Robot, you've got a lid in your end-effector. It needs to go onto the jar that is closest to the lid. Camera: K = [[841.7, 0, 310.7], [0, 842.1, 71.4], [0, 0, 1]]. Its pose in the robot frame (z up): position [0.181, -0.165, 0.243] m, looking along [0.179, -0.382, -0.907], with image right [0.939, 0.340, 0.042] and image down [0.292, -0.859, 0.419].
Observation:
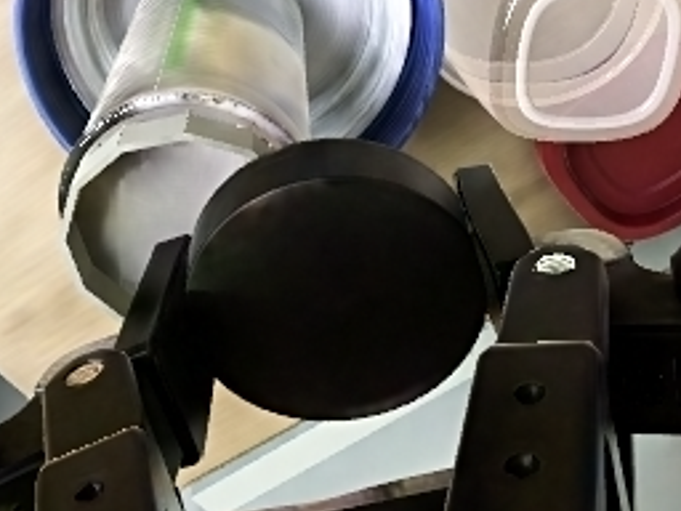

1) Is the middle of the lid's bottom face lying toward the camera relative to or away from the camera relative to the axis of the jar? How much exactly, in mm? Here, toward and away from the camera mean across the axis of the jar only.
Away, 2 mm
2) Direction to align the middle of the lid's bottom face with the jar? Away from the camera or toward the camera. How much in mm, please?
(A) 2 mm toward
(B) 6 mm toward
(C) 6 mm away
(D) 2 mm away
A
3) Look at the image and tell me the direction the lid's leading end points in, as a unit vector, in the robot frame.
[0.00, -0.01, -1.00]
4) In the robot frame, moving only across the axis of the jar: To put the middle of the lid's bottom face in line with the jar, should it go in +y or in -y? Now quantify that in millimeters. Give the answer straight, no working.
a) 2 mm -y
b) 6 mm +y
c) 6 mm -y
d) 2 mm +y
c
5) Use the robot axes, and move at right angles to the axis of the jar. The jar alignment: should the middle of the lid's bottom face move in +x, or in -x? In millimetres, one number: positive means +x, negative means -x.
-25
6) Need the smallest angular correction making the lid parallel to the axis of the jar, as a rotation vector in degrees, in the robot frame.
[1, 0, 0]
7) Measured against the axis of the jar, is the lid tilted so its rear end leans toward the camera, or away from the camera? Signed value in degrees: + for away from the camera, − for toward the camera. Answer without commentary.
-0.9
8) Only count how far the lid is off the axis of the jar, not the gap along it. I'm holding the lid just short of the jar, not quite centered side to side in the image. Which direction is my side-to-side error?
Rightward.
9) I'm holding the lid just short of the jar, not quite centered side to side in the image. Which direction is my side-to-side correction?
Leftward.
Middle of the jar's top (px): (184, 243)
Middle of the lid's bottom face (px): (332, 263)
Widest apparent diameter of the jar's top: 249 px
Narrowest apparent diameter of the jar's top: 203 px
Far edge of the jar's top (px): (186, 339)
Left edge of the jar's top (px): (57, 241)
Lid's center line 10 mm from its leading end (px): (336, 300)
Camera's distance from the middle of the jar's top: 15.2 cm
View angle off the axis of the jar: 36.6°
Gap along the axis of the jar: 3 mm
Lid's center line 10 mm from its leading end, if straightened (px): (336, 301)
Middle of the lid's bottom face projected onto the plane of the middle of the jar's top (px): (331, 252)
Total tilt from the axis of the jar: 0.9°
